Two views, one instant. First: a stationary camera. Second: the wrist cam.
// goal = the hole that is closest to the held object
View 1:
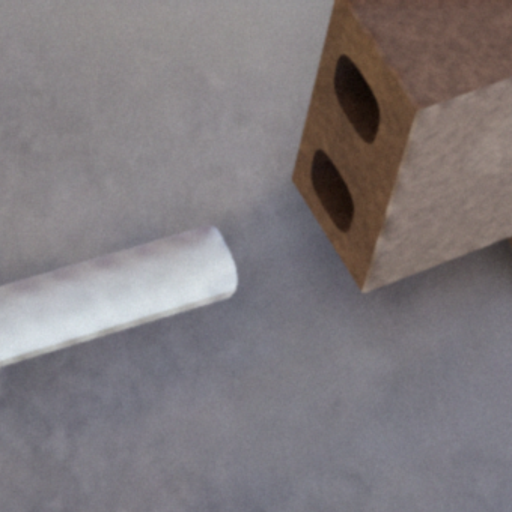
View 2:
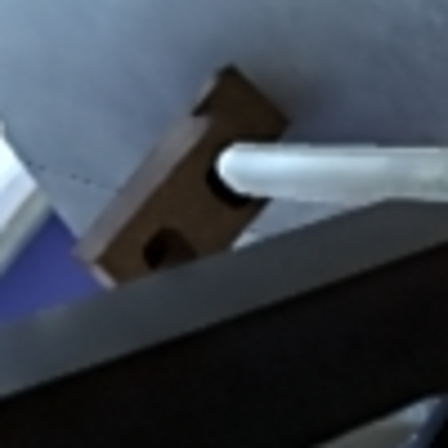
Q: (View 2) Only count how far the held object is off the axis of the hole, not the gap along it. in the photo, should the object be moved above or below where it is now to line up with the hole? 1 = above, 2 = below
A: 2
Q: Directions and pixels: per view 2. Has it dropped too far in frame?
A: No
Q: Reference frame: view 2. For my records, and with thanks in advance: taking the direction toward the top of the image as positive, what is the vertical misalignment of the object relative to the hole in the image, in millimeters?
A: +2.8 mm
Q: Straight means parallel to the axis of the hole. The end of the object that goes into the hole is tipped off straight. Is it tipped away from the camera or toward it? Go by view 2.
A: toward
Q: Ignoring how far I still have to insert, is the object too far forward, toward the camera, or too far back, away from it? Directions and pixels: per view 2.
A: It's too far forward.
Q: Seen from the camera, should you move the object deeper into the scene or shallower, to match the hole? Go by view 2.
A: Deeper
